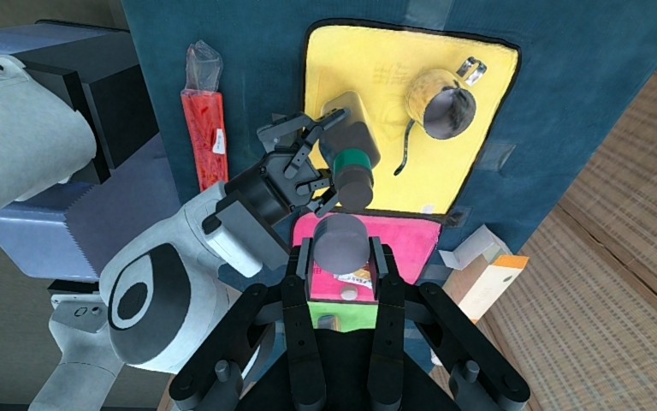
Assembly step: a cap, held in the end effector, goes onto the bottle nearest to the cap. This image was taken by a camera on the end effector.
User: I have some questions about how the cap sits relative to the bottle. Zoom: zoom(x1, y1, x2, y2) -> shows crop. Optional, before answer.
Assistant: zoom(250, 140, 400, 290)
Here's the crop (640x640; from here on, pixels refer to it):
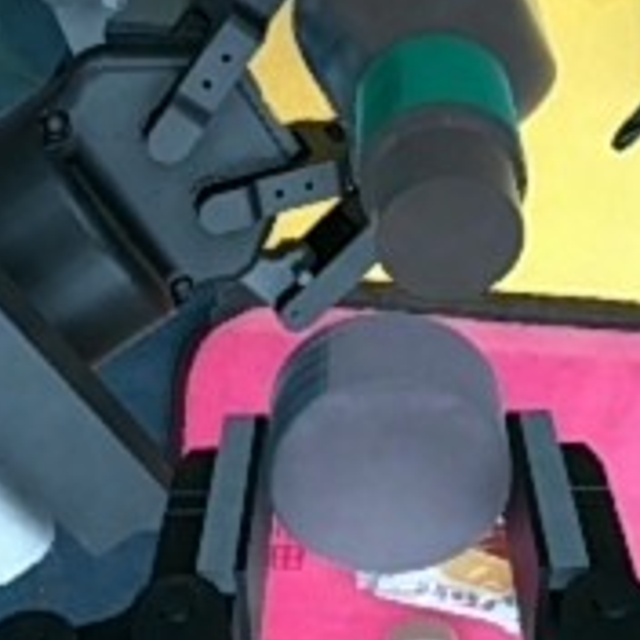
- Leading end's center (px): (385, 408)
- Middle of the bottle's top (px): (449, 241)
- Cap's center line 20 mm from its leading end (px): (388, 487)
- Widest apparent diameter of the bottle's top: 152 px
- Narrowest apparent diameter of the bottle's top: 121 px
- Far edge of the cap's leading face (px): (396, 497)
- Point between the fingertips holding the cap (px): (387, 479)
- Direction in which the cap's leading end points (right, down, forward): [0.01, -0.51, 0.86]
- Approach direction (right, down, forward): [-0.01, -0.62, 0.79]
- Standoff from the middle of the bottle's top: 54.6 mm
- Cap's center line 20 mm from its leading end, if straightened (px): (390, 498)
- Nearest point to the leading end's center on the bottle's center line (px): (475, 429)
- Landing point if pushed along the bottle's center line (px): (374, 221)
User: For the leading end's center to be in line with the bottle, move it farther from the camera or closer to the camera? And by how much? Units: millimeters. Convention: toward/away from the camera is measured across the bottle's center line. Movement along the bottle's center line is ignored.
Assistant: Farther, 7.1 mm
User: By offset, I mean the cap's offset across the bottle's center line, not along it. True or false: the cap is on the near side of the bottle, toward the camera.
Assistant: True
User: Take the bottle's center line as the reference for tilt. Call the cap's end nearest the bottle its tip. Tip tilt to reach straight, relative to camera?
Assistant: 7° toward the camera.
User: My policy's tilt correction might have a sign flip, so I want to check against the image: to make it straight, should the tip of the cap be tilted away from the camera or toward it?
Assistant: The tip should be tilted toward the camera.
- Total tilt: 7°
